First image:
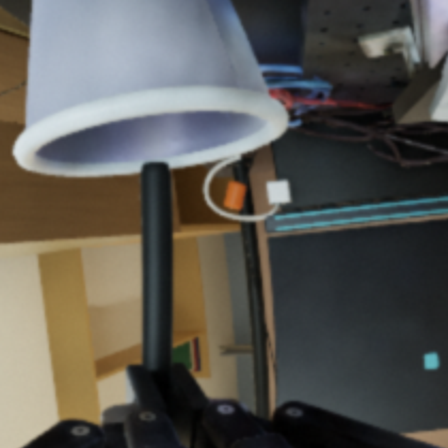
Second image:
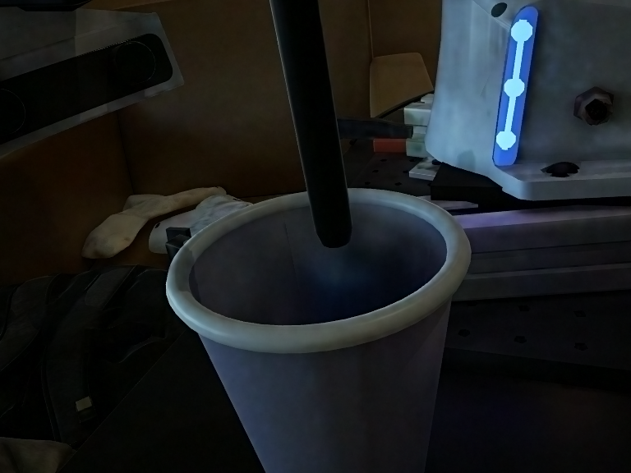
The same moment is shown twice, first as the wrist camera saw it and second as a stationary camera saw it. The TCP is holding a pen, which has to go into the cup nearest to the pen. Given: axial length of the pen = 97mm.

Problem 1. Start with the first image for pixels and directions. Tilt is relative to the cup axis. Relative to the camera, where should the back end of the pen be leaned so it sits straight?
Toward the camera
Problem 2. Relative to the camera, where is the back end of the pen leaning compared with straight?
Away from the camera
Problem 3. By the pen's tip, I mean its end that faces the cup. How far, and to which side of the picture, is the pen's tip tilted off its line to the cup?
6° to the right
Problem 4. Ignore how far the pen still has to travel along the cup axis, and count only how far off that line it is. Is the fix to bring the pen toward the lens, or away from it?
Toward the lens, 8.0 mm.
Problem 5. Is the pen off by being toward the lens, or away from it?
Away from the lens, 8.0 mm.
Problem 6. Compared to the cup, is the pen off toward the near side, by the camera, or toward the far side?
Toward the far side, 8.0 mm.
